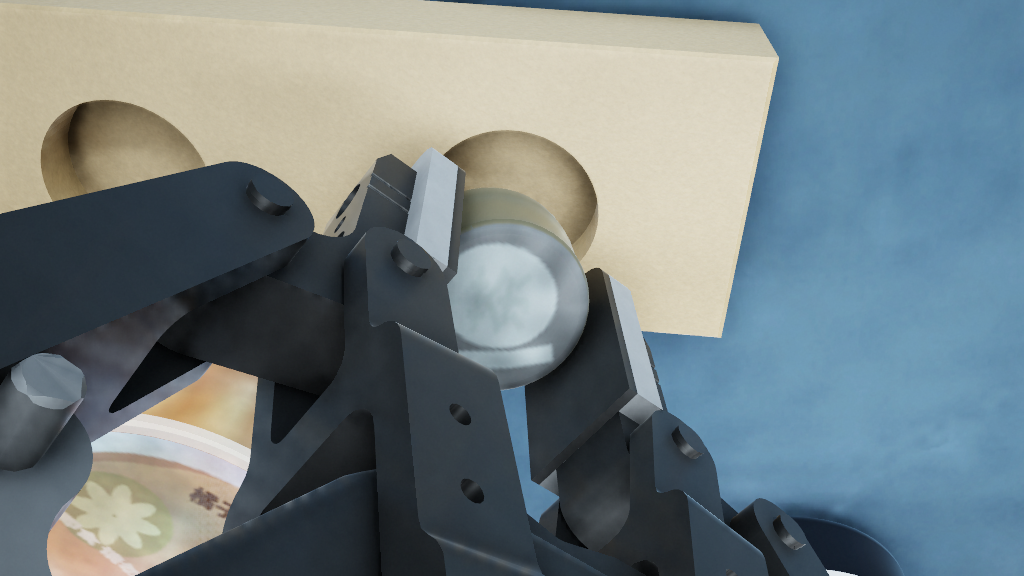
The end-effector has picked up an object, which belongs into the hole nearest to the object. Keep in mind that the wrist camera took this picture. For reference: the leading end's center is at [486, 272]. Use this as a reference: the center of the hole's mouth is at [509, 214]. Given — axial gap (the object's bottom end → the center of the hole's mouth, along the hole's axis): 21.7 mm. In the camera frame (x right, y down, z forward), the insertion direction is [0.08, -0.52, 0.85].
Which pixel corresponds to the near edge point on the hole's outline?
[525, 131]
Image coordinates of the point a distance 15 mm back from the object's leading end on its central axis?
[498, 304]
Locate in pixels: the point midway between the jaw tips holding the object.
[495, 275]
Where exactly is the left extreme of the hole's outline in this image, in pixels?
[421, 197]
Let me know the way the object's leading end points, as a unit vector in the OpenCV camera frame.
[-0.16, -0.36, 0.92]
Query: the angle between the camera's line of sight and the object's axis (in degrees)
21.5 deg
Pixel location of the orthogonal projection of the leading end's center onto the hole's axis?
[499, 269]
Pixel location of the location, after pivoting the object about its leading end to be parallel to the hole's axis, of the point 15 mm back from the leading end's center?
[476, 318]
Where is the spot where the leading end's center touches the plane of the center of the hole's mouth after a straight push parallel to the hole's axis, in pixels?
[497, 216]
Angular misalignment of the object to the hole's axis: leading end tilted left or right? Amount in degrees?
Left, 11.6 deg
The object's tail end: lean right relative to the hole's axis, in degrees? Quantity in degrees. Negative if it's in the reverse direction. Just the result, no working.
11.6
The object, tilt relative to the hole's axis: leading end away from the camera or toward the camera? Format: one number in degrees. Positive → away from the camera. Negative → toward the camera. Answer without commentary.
12.3
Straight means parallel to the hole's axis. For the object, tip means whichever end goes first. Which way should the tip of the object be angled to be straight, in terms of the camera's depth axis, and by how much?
Toward the camera, 12.3°
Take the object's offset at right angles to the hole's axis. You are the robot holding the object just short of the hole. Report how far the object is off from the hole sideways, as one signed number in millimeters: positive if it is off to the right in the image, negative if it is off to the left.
-2.2 mm
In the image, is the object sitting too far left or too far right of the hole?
Left
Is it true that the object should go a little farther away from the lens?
No
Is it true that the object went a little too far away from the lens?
Yes
